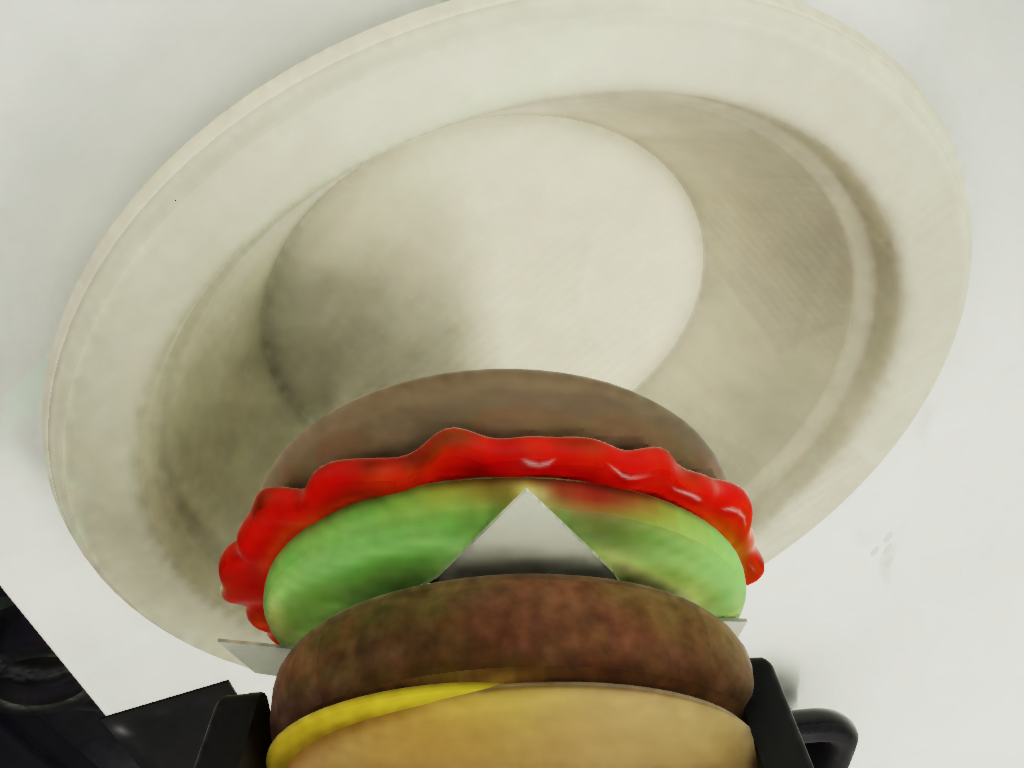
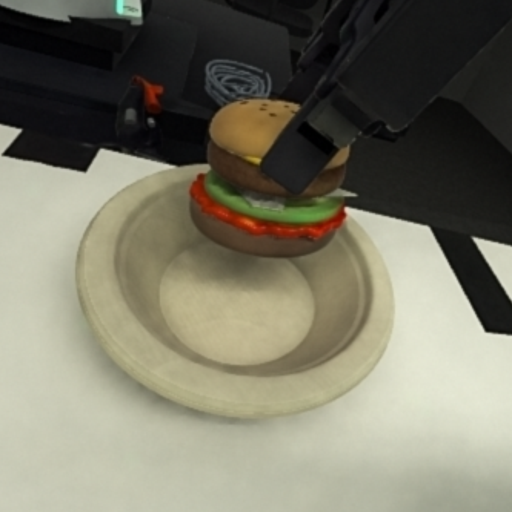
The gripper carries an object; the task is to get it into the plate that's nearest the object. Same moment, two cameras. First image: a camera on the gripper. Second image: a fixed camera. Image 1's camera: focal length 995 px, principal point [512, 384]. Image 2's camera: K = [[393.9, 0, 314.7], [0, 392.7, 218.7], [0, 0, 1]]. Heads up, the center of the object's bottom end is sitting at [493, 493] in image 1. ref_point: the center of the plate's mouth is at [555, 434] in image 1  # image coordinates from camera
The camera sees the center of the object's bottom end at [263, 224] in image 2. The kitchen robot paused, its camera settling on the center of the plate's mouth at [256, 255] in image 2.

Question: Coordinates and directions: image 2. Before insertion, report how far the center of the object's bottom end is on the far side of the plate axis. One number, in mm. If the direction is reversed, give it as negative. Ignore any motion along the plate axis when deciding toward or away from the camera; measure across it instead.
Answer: 14

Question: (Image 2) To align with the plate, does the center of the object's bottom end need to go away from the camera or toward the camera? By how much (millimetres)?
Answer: toward, 14 mm

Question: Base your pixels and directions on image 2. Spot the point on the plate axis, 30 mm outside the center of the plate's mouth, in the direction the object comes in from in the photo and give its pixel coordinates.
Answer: [272, 211]

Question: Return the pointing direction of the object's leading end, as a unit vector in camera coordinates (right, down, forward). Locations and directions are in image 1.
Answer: [-0.04, -0.80, 0.60]

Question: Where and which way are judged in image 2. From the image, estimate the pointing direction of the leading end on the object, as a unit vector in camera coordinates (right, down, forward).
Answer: [-0.19, 0.89, 0.41]

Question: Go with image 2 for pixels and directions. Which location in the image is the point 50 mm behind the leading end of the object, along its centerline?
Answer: [278, 131]

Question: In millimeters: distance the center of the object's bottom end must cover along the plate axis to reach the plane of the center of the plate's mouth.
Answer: 10 mm

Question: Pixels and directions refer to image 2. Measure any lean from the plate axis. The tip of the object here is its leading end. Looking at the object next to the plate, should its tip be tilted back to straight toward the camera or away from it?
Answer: Its tip should be tilted back away from the camera.

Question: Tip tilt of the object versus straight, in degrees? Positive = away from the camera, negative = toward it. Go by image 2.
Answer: -12°

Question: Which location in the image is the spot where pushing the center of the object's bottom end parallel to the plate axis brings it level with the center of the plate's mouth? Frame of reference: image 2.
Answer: [259, 238]

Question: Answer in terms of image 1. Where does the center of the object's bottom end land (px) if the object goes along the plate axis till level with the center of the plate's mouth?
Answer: [479, 450]

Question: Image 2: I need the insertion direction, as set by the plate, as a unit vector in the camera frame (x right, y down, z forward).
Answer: [-0.33, 0.75, 0.58]

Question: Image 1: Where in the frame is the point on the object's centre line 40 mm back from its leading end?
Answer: [501, 739]

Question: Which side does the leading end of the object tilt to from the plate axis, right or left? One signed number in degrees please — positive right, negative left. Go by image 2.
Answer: 9
